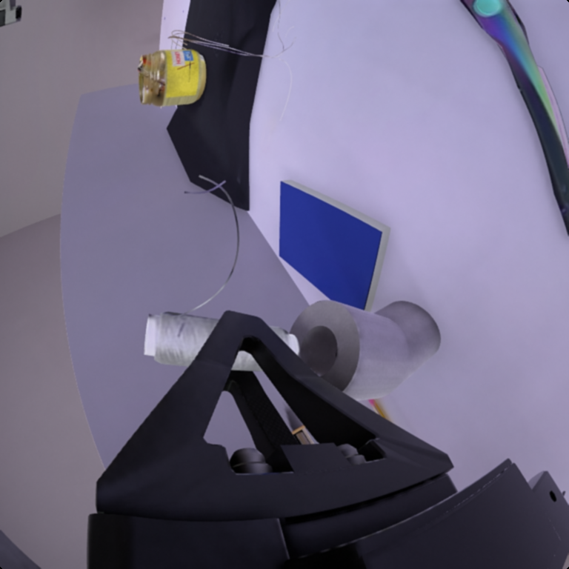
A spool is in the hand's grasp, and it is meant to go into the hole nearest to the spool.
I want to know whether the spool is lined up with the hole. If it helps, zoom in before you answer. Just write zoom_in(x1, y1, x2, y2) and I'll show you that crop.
zoom_in(90, 210, 350, 470)
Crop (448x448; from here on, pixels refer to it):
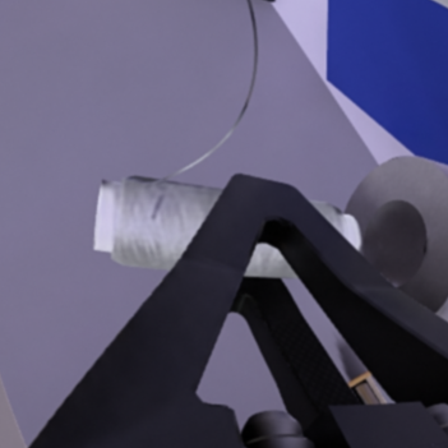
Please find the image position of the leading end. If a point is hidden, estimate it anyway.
[345, 243]
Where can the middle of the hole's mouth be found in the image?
[393, 243]
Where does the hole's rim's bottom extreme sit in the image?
[386, 287]
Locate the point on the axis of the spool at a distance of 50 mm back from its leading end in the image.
[134, 221]
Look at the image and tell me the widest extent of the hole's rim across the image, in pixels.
88 px
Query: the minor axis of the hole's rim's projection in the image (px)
63 px
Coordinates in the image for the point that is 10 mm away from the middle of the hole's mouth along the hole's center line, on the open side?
[360, 238]
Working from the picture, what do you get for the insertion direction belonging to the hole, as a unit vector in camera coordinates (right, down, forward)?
[0.78, 0.25, 0.58]
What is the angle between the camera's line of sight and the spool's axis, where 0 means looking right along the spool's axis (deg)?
59°
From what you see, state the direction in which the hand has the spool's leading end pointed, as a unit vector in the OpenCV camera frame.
[0.86, 0.18, 0.48]
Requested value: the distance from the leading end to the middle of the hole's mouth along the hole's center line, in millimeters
3 mm
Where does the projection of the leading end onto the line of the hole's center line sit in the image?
[383, 242]
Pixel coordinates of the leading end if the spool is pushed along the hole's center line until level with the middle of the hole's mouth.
[354, 244]
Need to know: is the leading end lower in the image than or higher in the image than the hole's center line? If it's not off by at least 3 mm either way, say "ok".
ok
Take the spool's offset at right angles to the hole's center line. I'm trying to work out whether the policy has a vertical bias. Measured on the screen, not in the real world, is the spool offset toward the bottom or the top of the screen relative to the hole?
Bottom
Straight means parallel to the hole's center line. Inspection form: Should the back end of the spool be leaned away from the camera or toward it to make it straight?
The back end should be leaned 8° toward the camera.
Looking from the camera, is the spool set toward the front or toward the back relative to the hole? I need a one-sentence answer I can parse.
It is set toward the back.
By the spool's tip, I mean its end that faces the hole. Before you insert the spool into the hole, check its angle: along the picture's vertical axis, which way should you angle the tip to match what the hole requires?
Down
